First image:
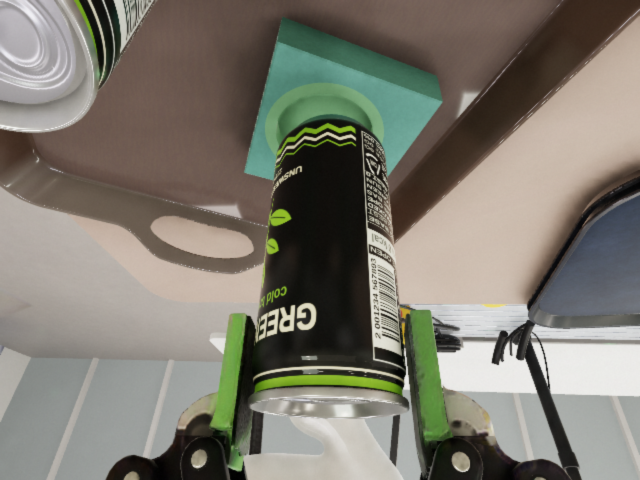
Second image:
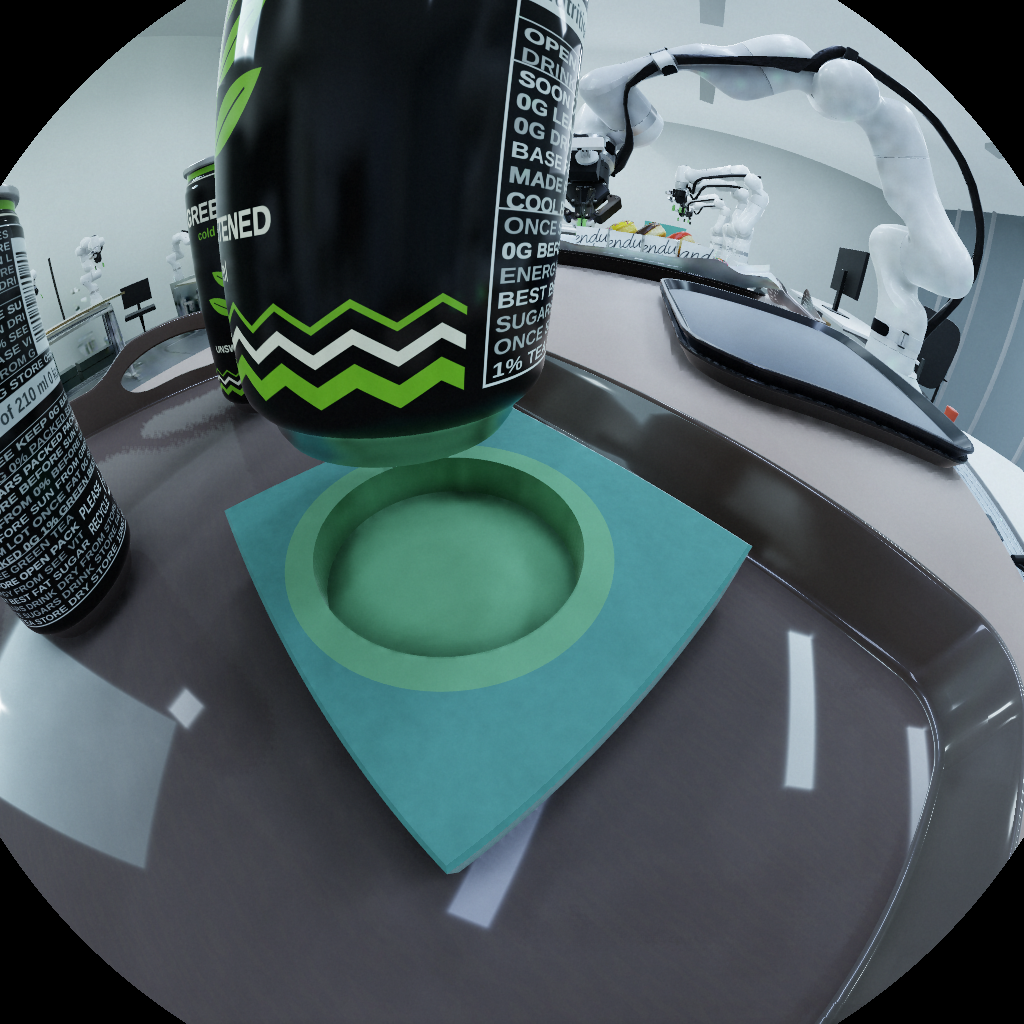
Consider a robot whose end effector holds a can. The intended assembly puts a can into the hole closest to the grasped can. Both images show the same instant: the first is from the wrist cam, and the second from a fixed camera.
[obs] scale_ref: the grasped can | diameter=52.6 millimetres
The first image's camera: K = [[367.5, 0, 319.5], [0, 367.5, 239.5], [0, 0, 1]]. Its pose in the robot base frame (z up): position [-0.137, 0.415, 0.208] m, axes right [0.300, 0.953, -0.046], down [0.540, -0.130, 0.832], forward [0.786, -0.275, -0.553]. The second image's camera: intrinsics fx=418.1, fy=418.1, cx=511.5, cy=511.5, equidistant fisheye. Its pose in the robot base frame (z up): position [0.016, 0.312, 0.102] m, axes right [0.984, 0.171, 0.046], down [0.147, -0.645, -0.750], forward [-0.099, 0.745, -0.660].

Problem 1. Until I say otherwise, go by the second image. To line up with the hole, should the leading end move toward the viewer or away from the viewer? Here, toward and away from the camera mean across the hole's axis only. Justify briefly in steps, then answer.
The second image: leading end at (394, 402), hole at (446, 534)
The first image: leading end at (330, 148), hole at (324, 136)
Let g be the gap along the axis, d the offset away from the second image's camera, and s the offset to the right in the second image
s ≈ -7.3 mm
In the second image it looks 25.0 mm out along the axis: 0.72 g + 0.7 d + 0.04 s = 25.0
In the first image it looks 5.6 mm out along the axis: 0.65 g - 0.52 d + 0.56 s = 5.6
Solving: g = 24.0 mm, d = 11.4 mm
Final answer: Toward
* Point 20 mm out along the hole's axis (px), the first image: (322, 161)
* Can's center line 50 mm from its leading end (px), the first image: (329, 232)
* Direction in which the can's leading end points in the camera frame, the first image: [0.02, -0.85, 0.52]
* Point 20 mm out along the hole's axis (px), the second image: (440, 449)
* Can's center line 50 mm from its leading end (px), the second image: (394, 120)
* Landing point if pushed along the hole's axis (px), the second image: (407, 501)
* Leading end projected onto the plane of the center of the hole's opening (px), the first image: (332, 117)
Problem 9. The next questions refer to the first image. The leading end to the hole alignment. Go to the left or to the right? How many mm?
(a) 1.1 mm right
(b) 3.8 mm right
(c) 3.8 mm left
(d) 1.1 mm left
c
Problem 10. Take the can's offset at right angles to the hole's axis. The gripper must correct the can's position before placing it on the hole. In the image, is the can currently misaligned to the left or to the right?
To the right
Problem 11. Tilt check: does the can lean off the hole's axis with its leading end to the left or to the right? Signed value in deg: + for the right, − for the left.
-1
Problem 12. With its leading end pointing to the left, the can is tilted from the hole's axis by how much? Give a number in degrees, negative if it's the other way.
+1
